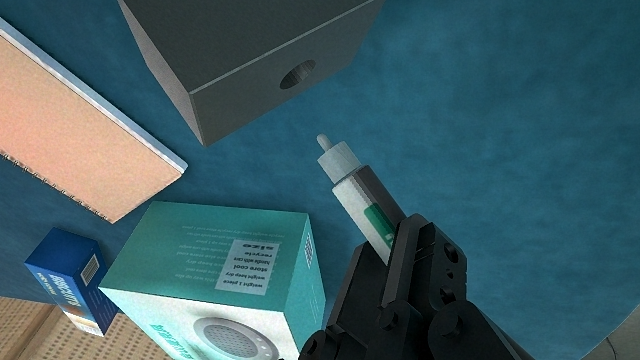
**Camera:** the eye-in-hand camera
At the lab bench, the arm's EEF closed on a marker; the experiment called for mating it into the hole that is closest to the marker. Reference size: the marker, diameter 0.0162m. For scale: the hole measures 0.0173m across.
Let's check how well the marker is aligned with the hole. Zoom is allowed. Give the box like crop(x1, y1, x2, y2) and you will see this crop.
crop(200, 10, 450, 260)
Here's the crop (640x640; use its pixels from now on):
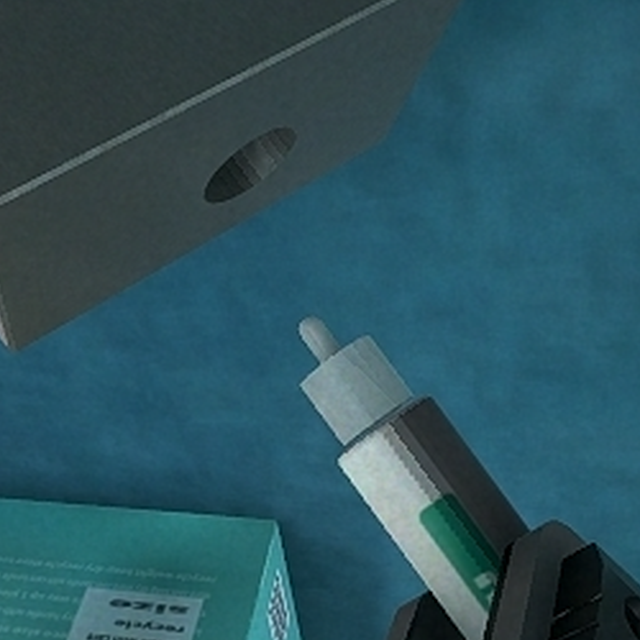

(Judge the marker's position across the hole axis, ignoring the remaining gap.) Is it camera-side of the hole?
Yes.

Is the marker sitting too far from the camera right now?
No

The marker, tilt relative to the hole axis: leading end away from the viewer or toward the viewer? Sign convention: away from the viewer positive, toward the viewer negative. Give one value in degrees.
0.6
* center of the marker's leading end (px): (304,319)
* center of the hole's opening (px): (250,166)
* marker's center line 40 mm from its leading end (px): (470,547)
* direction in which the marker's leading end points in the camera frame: [-0.58, -0.81, 0.07]
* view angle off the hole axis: 71.1°
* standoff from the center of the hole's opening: 25.2 mm
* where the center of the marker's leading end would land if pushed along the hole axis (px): (203,179)
